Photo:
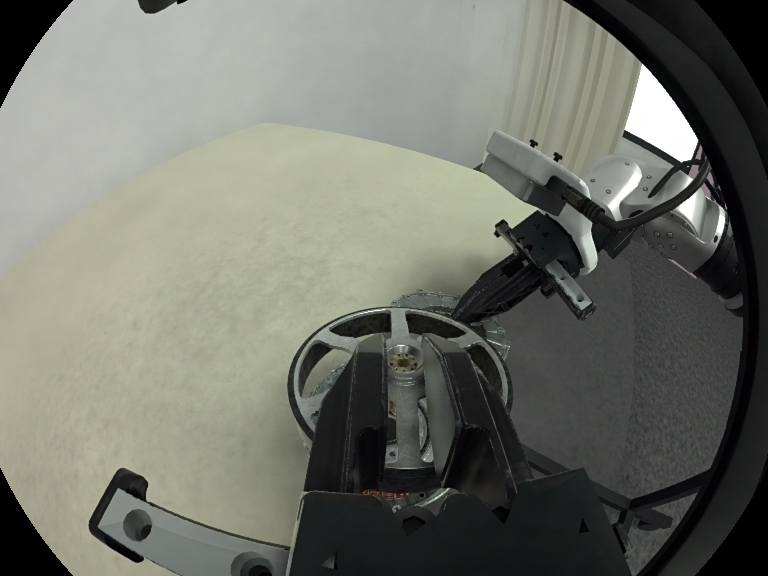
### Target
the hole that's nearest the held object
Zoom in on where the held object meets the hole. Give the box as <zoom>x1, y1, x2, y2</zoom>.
<zoom>310, 310, 460, 460</zoom>
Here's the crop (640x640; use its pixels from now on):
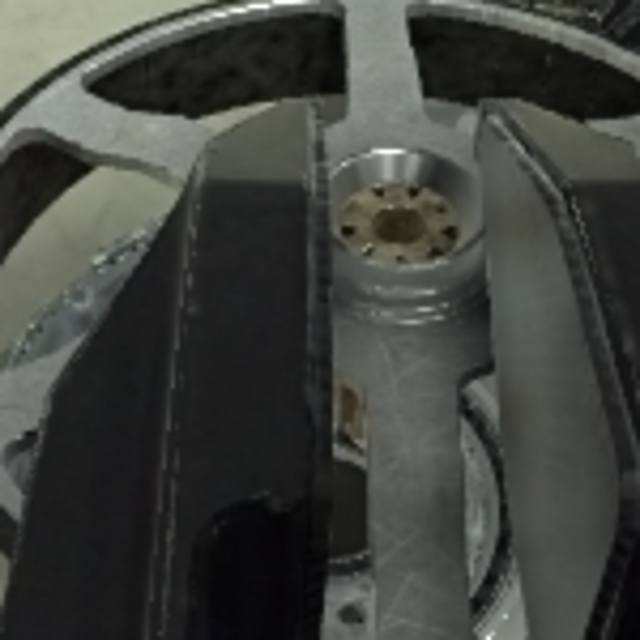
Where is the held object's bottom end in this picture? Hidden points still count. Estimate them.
(374, 425)
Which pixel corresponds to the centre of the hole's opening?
(332, 501)
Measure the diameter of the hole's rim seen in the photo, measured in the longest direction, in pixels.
118 px
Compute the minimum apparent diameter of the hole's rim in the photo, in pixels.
108 px
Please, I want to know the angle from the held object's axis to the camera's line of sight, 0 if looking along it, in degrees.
35°
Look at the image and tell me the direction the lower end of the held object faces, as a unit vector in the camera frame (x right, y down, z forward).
[-0.03, 0.86, 0.51]
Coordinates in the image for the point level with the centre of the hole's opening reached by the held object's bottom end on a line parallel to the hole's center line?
(351, 520)
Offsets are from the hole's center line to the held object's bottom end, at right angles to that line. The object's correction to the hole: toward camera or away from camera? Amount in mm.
Away from camera, 2.0 mm.
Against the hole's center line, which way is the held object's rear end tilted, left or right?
left
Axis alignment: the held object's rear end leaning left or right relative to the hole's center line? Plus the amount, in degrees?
left, 4°
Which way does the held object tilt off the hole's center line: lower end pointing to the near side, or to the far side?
near side
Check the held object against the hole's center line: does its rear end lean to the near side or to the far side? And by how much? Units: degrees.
far side, 14°
